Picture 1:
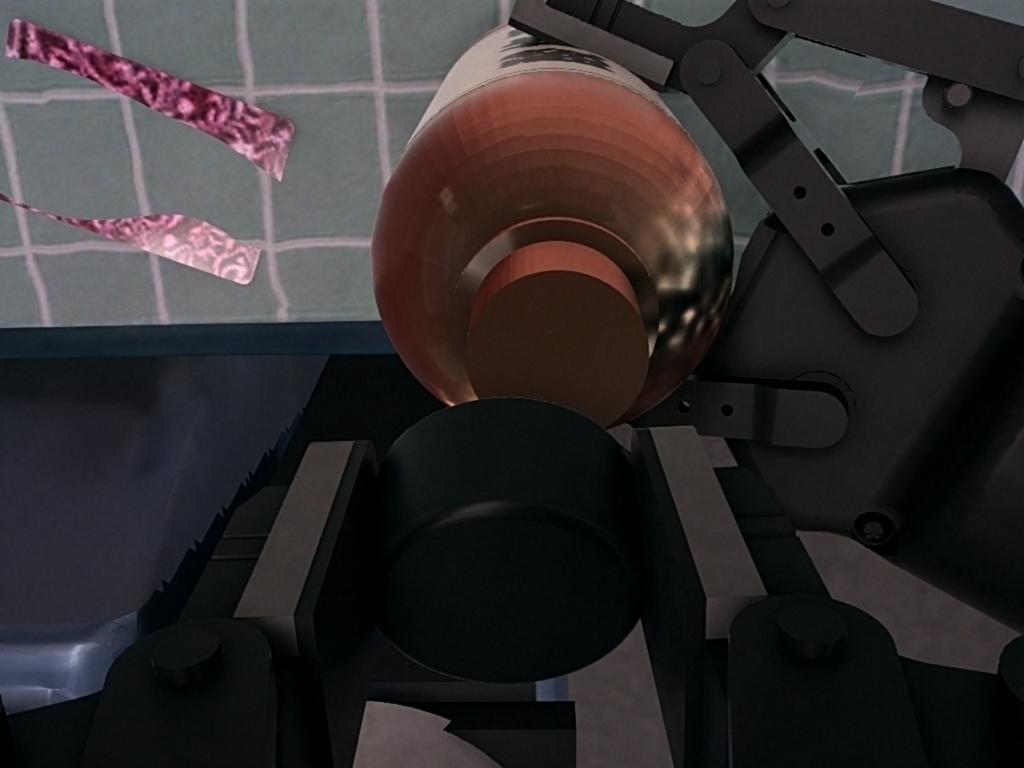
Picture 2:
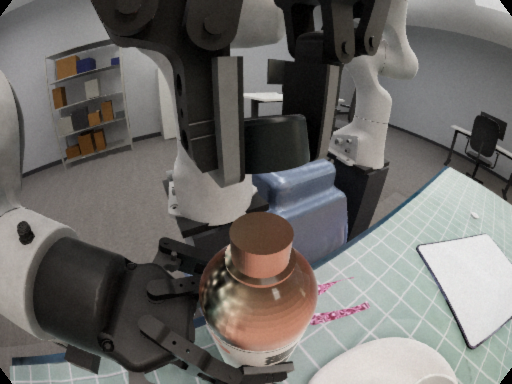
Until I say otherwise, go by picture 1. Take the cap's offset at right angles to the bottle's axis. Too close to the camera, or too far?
Too far.

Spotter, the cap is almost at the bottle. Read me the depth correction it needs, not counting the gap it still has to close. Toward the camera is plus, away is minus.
+7.6 mm

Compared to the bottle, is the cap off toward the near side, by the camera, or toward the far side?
Toward the far side, 7.6 mm.

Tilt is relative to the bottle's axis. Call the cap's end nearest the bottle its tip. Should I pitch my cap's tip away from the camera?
Yes.

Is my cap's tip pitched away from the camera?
No.

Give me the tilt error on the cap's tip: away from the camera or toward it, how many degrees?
Toward the camera, 15°

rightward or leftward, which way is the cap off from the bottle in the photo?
leftward

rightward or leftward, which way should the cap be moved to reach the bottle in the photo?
rightward
